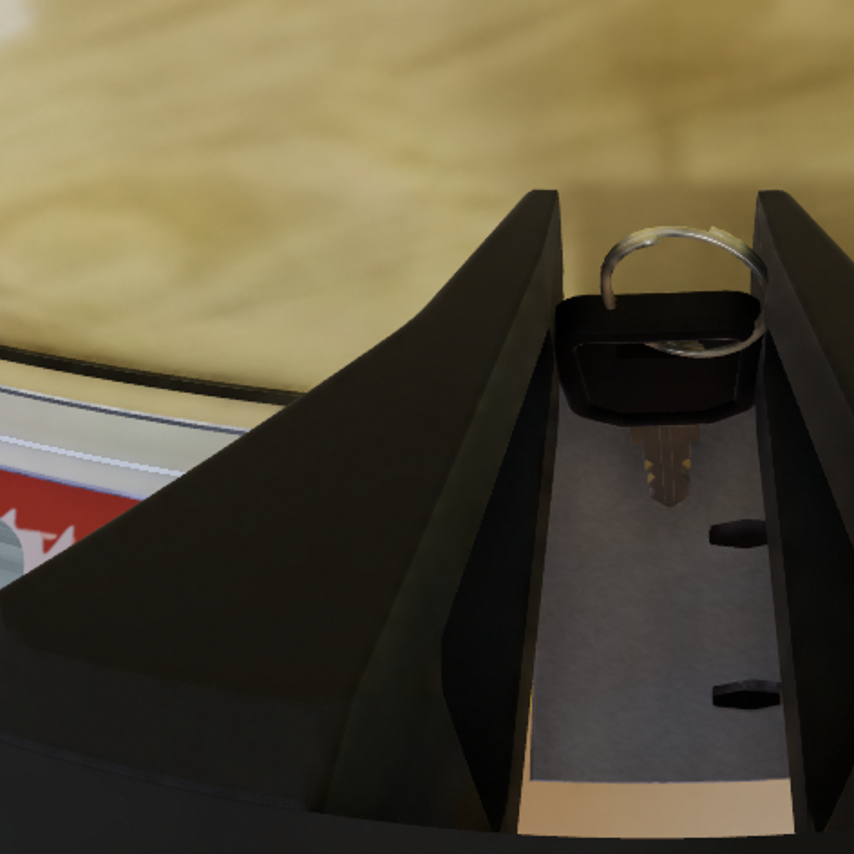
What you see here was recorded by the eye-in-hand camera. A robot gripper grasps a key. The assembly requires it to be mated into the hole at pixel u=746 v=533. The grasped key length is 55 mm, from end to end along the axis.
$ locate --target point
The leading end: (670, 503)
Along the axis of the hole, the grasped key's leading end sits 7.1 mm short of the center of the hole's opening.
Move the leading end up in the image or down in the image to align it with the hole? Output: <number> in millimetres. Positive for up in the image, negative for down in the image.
-3
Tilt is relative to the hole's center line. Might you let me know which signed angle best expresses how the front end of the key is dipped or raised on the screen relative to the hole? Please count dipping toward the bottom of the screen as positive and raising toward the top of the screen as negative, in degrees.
+12°
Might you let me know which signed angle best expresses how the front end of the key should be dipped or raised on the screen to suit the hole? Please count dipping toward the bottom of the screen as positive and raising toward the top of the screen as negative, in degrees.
-12°
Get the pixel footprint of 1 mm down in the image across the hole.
7.0
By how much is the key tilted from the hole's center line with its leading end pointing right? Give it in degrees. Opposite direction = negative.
1
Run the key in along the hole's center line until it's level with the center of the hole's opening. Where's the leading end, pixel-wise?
(671, 515)
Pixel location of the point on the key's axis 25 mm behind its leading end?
(663, 407)
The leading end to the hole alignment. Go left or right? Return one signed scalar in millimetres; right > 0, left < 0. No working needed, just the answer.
10
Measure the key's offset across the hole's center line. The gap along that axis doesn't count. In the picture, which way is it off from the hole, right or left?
left
